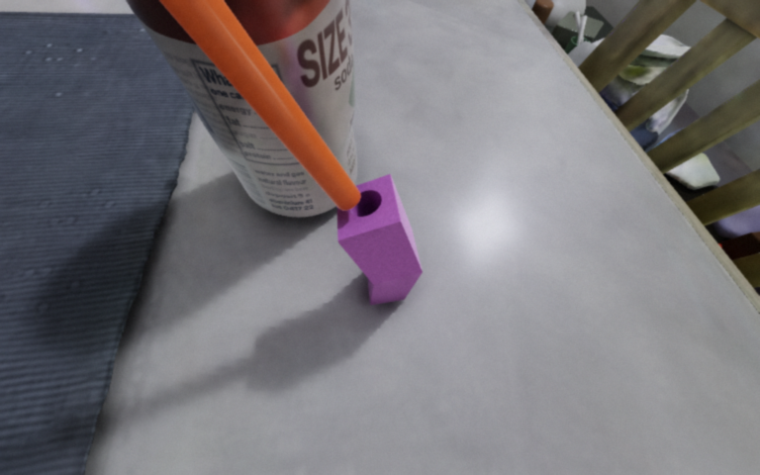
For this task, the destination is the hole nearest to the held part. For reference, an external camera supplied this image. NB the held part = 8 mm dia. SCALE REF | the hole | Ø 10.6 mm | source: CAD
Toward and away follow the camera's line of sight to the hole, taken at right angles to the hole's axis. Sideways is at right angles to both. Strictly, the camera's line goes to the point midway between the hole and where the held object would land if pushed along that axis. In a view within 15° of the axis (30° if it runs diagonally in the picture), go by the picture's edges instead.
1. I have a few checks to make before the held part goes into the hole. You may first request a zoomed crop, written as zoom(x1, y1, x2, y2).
zoom(270, 120, 400, 250)
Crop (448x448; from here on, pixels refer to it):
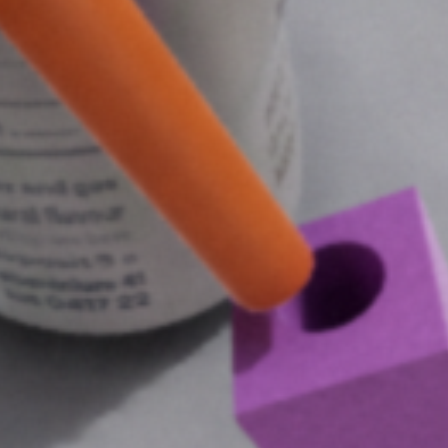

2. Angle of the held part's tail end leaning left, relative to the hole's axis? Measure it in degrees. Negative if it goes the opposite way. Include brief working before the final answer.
Leading end at (274, 276)
10 mm back along its center line: (210, 196)
If it were straight, that would be at (222, 193)
The difference has a component of 11.3 px left
At about 12.75 px/mm, that's 11.3 / 12.75 = 0.9 mm
Its tail end leans asin(0.9 / 10) = 5° that way, so its leading end points right
So: +5

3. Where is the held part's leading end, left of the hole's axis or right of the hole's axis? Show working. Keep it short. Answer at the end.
Leading end at (274, 276), hole at (329, 285)
Gap along the axis ≈ 4.0 mm
Pushed straight in, it lands at (292, 305)
Its miss has a component of 41.8 px left
Scale that way ≈ 11.07 px/mm
Offset = 41.8 / 11.07 = 3.8 mm
So: left

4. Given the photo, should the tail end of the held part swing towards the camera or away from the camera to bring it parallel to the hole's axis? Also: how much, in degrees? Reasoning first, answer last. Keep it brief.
Leading end at (274, 276)
10 mm back along its center line: (210, 196)
If it were straight, that would be at (222, 193)
The difference has a component of 3.7 px away from the camera
At about 7.58 px/mm, that's 3.7 / 7.58 = 0.5 mm
Its tail end leans asin(0.5 / 10) = 3° that way, so its leading end points towards the camera
So: towards, 3°
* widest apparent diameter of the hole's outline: 118 px
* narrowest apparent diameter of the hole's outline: 81 px
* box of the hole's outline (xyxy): [275, 241, 385, 332]
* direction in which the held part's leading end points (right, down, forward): [0.41, 0.53, 0.75]
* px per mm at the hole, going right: 11.1
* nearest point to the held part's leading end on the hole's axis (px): (312, 256)
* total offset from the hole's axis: 3.8 mm
